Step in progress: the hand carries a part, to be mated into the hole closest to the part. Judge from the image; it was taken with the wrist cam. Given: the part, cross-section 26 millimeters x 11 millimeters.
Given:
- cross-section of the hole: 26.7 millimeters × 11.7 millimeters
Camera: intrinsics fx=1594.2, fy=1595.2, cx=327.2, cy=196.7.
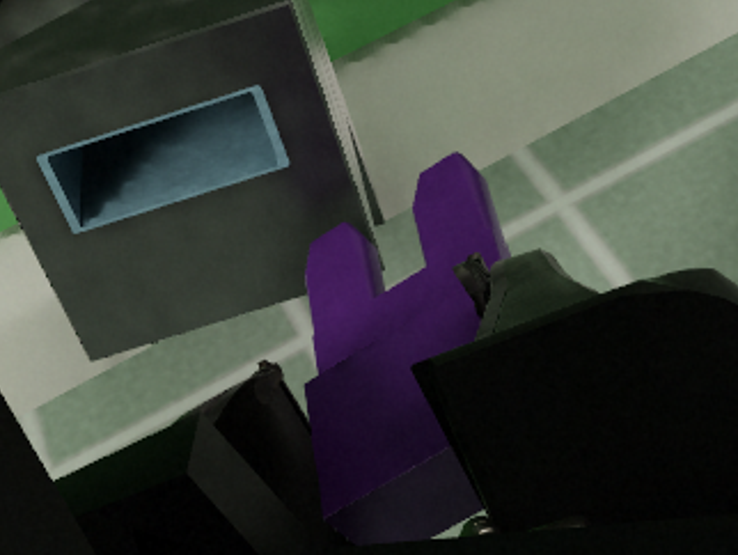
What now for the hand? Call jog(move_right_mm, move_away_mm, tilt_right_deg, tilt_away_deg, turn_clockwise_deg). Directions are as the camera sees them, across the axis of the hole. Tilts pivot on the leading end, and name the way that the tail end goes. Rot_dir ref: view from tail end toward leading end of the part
jog(-26.7, -9.6, 1, -4, 20)
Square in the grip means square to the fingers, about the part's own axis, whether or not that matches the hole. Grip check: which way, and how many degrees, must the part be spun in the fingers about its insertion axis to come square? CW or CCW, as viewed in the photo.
CW 8°
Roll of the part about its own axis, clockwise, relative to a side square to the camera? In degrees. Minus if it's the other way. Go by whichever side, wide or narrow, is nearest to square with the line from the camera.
-25
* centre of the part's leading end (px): (388, 203)
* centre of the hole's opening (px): (164, 161)
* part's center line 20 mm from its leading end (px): (412, 311)
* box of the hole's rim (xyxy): [46, 90, 280, 228]
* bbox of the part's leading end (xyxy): [303, 144, 475, 260]
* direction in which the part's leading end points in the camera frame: [-0.11, -0.62, 0.77]
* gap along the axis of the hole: 4 mm
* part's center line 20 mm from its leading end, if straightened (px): (415, 302)
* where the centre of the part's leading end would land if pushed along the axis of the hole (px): (383, 184)
